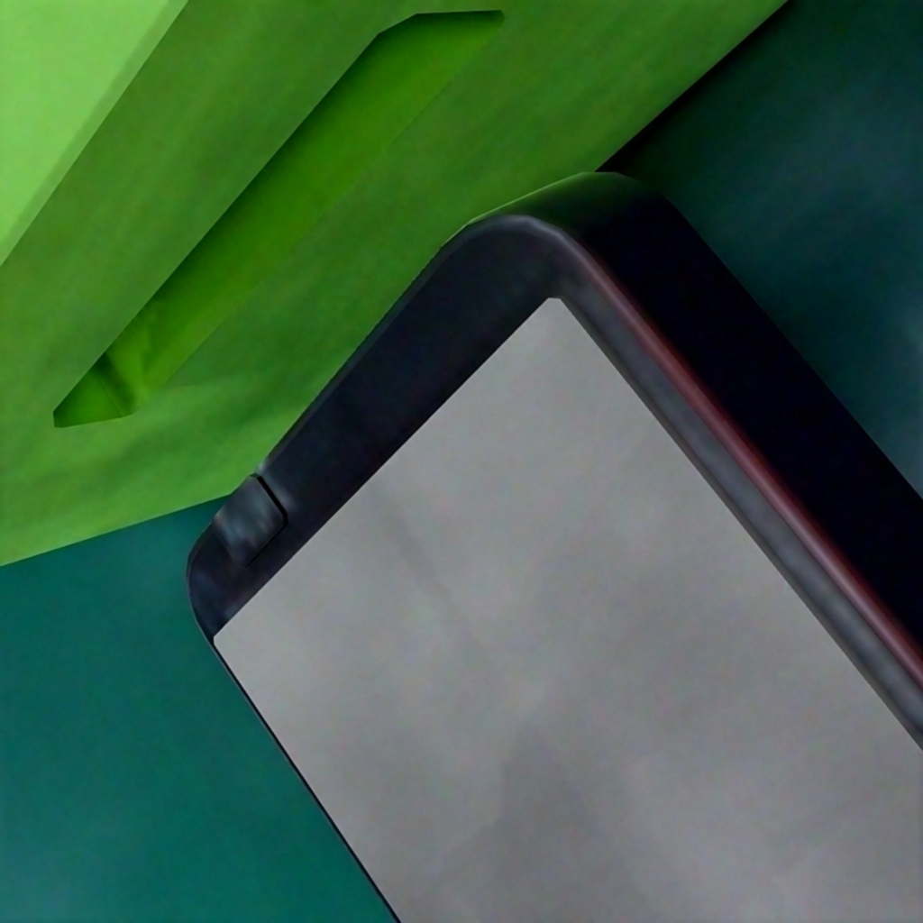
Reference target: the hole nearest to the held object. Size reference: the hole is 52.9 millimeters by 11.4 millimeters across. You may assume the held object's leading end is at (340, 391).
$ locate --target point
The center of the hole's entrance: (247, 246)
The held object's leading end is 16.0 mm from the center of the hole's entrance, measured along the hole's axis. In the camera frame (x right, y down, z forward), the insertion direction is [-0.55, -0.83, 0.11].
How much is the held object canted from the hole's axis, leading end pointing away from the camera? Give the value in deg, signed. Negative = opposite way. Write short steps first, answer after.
Leading end at (340, 391)
30 mm back along its center line: (593, 734)
If it were straight, that would be at (570, 746)
The difference has a component of 4.1 px closer to the camera
At about 3.48 px/mm, that's 4.1 / 3.48 = 1.2 mm
Its back end leans asin(1.2 / 30) = 2° that way, so its leading end points farther from the camera
Answer: 2

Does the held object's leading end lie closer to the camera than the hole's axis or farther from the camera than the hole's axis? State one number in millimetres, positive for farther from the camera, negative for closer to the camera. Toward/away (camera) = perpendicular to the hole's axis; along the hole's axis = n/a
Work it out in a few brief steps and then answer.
Leading end at (340, 391), hole at (247, 246)
Gap along the axis ≈ 16.0 mm
Pushed straight in, it lands at (226, 217)
Its miss has a component of 35.7 px closer to the camera
Scale that way ≈ 6.04 px/mm
Offset = 35.7 / 6.04 = 5.9 mm
Answer: -5.9

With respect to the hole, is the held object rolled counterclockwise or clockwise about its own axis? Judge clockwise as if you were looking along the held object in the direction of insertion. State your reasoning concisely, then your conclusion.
Across its leading end, its midline runs from (207, 546) to (543, 154)
Matched to the hole, that would run from (180, 557) to (564, 158)
So it's rolled about 8° counterclockwise
Answer: counterclockwise

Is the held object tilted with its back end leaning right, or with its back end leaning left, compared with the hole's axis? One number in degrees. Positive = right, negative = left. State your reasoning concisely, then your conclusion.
Leading end at (340, 391)
30 mm back along its center line: (593, 734)
If it were straight, that would be at (570, 746)
The difference has a component of 25.1 px right
At about 14.59 px/mm, that's 25.1 / 14.59 = 1.7 mm
Its back end leans asin(1.7 / 30) = 3° that way, so its leading end points left
Answer: 3
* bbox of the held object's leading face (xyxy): [180, 157, 562, 551]
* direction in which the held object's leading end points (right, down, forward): [-0.60, -0.79, 0.14]
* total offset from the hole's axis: 5.9 mm
